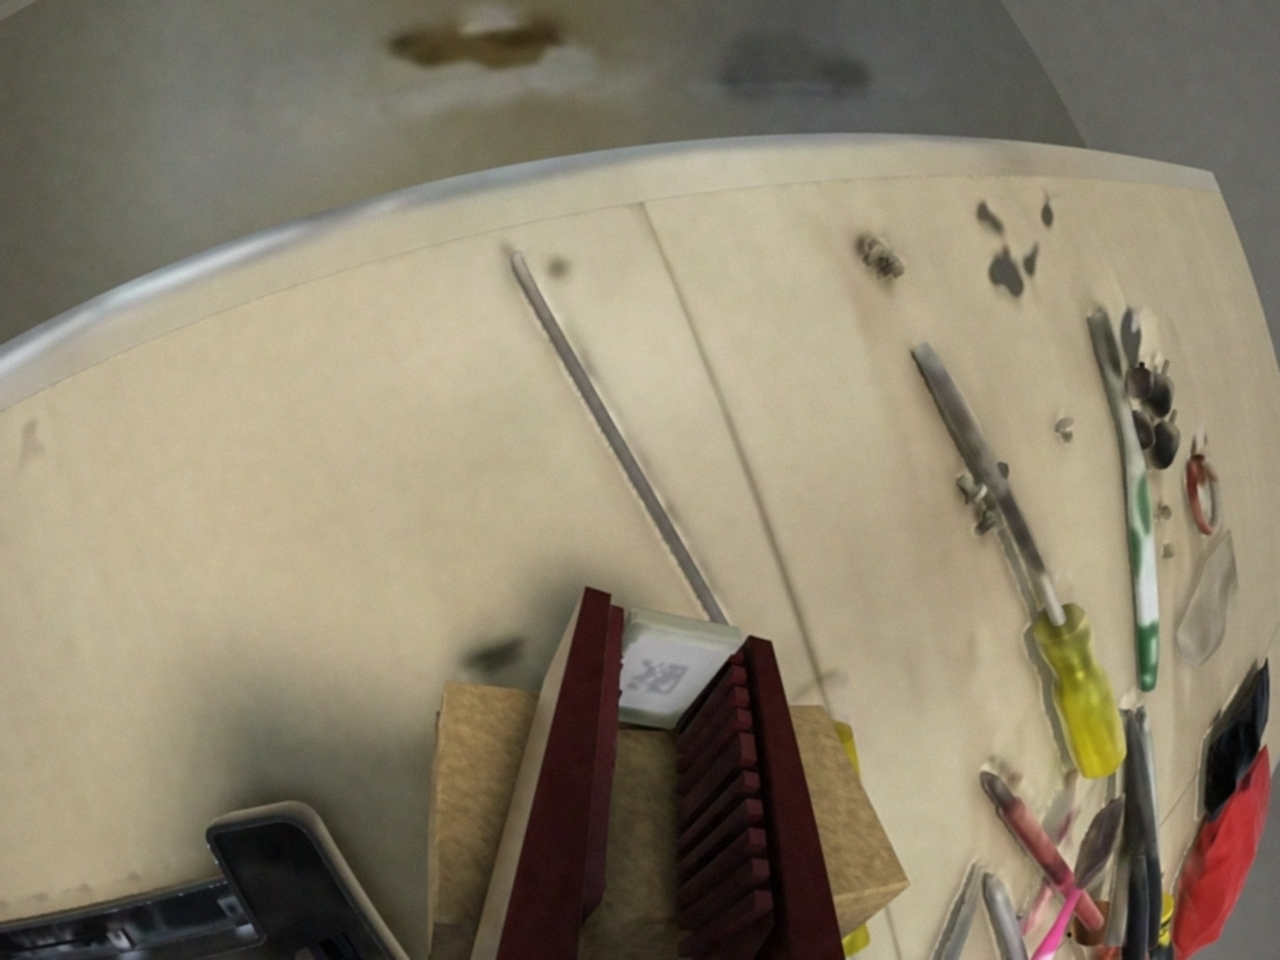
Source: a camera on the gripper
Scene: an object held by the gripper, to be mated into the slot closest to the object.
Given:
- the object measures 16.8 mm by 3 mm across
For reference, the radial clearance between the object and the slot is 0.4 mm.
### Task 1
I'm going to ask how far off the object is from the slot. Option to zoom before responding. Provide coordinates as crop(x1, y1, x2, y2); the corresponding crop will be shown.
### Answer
crop(520, 530, 740, 750)
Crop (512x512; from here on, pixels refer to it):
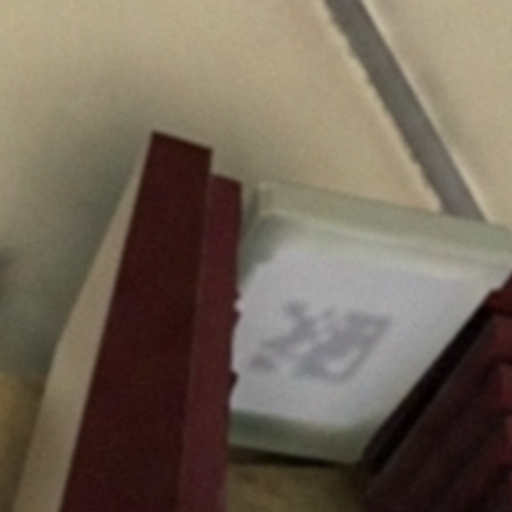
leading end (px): (246, 433)
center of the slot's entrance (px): (240, 445)
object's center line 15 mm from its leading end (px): (327, 320)
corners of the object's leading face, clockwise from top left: (134, 396), (353, 432), (356, 466), (133, 431)
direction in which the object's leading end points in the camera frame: [-0.36, 0.75, 0.56]
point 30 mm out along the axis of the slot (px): (372, 127)
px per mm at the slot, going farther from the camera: 9.8
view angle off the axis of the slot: 43 degrees
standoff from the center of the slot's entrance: 0.0021 m
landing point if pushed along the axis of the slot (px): (239, 451)
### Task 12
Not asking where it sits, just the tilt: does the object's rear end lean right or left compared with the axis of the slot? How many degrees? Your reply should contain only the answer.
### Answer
7 degrees right
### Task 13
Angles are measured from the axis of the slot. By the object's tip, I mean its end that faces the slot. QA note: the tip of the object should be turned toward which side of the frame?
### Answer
Right
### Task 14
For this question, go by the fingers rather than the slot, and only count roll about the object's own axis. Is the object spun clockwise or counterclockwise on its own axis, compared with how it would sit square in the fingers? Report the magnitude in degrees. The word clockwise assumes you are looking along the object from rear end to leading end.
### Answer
6 degrees counterclockwise
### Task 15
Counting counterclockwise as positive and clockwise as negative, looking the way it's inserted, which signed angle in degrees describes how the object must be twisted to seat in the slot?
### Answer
4°
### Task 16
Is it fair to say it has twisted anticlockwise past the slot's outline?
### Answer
No
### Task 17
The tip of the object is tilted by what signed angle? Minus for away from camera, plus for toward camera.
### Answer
-8°
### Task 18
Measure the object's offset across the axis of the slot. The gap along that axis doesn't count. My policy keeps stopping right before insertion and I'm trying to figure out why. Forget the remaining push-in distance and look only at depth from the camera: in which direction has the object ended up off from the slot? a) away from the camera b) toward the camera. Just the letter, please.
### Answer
b
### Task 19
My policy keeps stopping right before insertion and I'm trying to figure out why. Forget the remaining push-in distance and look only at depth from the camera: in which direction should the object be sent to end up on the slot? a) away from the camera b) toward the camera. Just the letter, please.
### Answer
a
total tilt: 11 degrees
